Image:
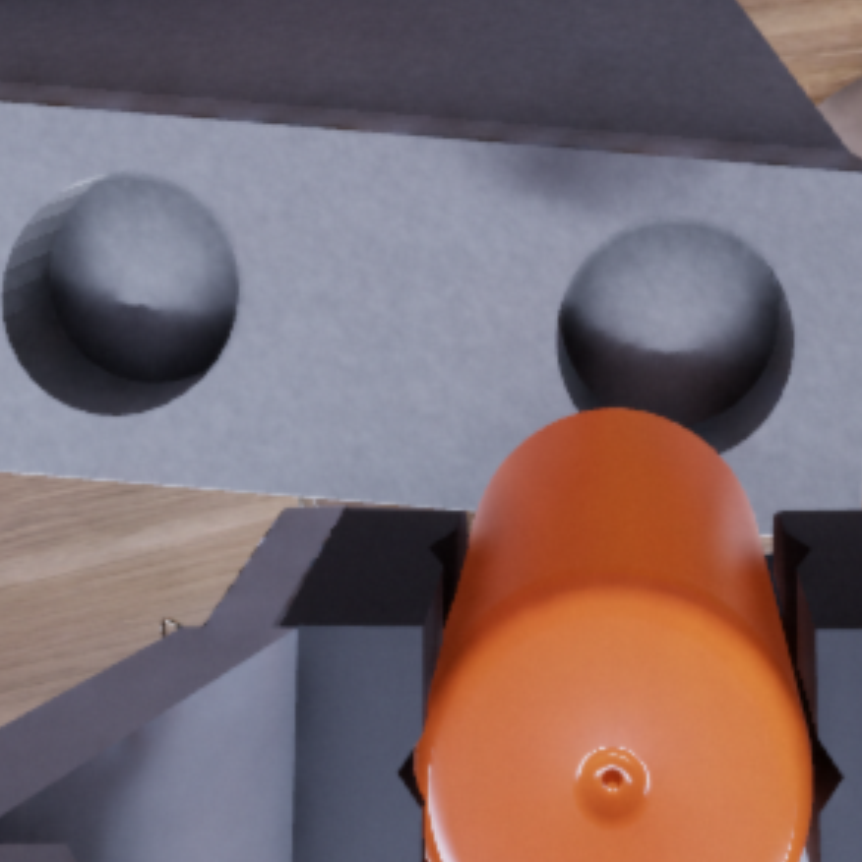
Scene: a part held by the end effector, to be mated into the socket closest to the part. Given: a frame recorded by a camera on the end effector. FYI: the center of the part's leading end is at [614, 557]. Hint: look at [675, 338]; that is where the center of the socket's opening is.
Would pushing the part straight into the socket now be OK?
No. Move the part 8.9 mm right and 6.3 mm toward the camera. Then push it straight in.
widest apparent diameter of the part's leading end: 305 px
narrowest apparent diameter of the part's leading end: 290 px
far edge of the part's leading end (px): [630, 710]
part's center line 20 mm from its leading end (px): [612, 736]
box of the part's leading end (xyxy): [470, 408, 760, 710]
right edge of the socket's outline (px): [793, 325]
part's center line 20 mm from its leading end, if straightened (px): [617, 731]
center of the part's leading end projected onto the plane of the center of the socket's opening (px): [612, 396]
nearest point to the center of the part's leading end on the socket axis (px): [703, 475]
